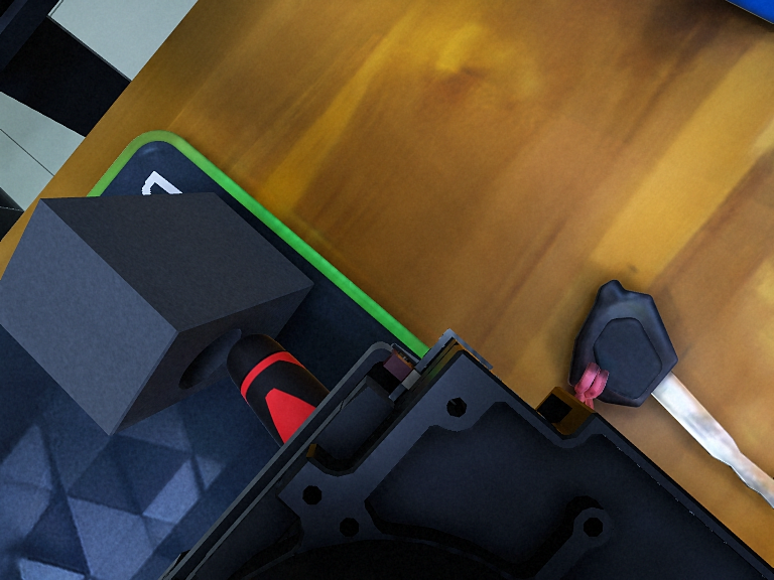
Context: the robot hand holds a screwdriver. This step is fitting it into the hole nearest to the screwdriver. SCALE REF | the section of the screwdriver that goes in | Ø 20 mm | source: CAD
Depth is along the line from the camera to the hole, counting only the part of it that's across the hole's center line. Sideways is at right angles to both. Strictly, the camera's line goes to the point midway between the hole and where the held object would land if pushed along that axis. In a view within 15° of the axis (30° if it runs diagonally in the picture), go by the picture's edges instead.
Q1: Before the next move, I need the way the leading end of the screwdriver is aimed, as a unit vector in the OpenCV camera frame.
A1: [-0.67, -0.63, 0.39]
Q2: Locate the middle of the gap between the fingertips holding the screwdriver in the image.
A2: (383, 485)
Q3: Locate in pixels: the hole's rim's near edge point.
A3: (201, 351)
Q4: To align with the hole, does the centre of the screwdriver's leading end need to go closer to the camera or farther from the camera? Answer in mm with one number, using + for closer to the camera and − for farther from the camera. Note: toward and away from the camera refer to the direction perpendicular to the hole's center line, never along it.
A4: 1.5
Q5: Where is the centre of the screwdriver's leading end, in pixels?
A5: (241, 345)
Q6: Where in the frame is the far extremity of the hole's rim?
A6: (219, 365)
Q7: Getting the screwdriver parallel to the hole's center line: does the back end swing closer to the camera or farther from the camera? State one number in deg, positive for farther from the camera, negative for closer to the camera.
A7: 13.4
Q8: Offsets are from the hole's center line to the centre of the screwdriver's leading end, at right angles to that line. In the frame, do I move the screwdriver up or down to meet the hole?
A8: down
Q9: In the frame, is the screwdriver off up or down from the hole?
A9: up
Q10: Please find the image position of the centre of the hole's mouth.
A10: (211, 359)
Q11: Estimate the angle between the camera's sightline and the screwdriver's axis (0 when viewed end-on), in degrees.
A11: 61.3
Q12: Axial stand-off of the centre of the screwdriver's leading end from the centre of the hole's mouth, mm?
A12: 3.1 mm
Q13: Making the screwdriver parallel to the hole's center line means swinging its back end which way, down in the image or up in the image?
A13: up
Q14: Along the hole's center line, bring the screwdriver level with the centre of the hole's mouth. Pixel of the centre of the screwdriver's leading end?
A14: (234, 338)
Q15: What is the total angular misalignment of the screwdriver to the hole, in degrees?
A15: 14.3
